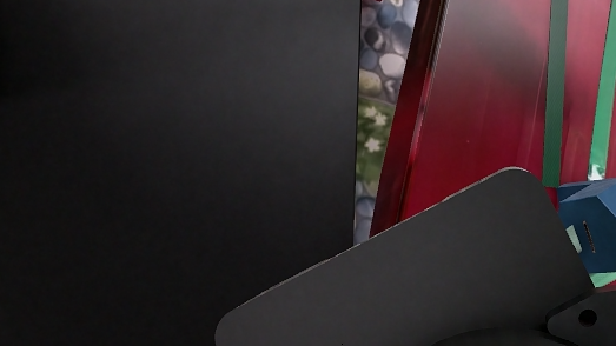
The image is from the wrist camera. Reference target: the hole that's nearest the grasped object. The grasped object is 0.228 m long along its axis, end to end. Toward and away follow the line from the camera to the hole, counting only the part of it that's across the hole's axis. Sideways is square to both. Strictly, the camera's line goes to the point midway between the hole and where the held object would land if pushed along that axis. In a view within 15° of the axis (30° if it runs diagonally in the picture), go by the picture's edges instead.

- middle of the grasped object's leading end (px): (577, 237)
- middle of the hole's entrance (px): (589, 236)
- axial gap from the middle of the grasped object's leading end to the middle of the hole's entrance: 10.6 mm
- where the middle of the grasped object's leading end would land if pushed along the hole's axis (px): (586, 230)
